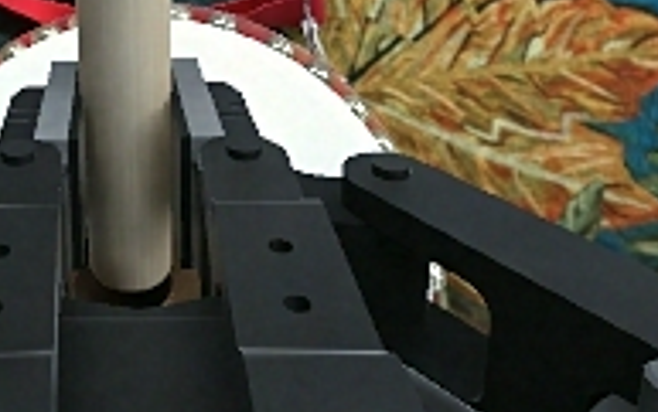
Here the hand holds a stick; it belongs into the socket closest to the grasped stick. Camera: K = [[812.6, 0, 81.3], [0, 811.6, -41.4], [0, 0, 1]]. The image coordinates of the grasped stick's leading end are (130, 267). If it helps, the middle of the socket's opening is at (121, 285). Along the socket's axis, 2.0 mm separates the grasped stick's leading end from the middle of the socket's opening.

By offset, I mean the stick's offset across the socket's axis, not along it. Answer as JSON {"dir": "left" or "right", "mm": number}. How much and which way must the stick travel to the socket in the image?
{"dir": "left", "mm": 2.1}
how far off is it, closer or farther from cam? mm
farther, 2.1 mm
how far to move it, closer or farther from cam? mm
closer, 2.1 mm
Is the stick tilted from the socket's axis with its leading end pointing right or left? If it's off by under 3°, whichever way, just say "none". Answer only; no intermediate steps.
Left
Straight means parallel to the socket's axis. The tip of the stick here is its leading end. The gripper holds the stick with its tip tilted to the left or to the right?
The tip is tilted to the left.
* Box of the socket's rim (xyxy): [71, 252, 172, 322]
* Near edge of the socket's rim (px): (126, 322)
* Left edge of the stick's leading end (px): (89, 269)
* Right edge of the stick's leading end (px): (170, 264)
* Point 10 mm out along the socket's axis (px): (115, 239)
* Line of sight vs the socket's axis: 50°
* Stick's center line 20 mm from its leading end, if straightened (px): (117, 174)
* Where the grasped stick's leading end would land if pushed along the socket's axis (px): (131, 276)
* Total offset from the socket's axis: 3.0 mm
